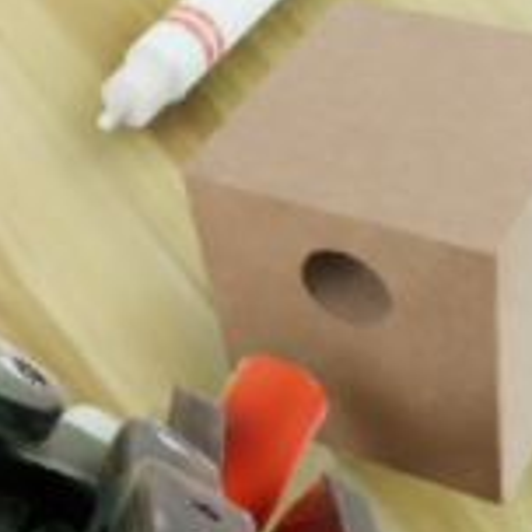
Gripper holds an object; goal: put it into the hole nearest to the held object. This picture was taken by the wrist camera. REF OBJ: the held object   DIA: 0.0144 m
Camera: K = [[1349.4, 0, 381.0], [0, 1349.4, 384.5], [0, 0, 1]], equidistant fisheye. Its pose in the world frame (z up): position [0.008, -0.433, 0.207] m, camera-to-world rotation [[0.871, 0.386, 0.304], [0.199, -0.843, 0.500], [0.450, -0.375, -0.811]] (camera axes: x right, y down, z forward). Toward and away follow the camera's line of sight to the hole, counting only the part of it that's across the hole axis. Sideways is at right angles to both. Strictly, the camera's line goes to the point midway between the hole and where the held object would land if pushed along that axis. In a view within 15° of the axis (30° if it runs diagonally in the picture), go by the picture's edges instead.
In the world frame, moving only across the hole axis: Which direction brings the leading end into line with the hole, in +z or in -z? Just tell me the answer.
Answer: +z
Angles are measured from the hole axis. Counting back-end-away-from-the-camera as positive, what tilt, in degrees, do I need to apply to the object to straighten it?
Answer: -6 degrees
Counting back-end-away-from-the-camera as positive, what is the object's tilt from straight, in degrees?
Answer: 6 degrees
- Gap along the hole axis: 14.5 mm
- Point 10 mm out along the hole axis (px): [313, 334]
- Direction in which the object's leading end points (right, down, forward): [0.40, -0.79, 0.47]
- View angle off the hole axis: 53 degrees
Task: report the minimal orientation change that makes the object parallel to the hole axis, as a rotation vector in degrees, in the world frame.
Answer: [-5, 2, -7]
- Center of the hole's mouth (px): [346, 289]
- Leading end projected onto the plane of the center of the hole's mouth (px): [330, 320]
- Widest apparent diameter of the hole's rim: 102 px
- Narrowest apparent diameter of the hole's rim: 61 px
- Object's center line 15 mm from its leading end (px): [238, 468]
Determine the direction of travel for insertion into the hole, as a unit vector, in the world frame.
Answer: [0.30, 0.95, 0.00]
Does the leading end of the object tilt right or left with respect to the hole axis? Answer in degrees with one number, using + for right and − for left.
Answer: -6
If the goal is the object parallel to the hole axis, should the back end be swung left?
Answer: Yes
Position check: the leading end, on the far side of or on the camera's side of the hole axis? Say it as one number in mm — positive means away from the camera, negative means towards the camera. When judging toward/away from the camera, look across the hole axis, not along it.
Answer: 8.7
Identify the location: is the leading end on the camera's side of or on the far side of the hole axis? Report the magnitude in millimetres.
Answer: Far side, 8.7 mm
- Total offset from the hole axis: 8.7 mm
